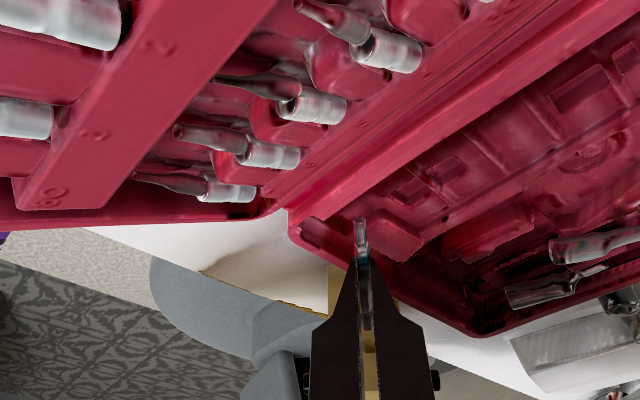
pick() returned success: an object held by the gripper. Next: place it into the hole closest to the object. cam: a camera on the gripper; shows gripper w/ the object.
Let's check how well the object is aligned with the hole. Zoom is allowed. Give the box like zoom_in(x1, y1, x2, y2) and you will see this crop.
zoom_in(320, 250, 450, 380)
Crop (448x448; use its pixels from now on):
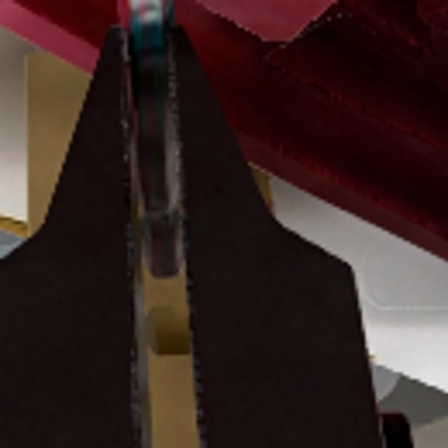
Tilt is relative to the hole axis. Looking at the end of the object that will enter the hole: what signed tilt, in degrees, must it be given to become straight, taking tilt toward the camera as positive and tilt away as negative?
-14°
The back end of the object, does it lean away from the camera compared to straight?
Yes
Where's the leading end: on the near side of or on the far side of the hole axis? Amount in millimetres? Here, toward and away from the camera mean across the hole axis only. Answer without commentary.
0 mm
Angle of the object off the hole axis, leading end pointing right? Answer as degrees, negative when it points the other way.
-1
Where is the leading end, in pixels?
x=164, y=264
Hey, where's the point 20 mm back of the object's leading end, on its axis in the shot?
x=156, y=132
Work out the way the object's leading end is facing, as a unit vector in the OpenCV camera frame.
[0.10, 0.82, 0.57]
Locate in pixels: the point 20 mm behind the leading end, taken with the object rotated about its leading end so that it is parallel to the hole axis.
x=155, y=172
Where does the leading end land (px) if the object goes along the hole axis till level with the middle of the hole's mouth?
x=171, y=334
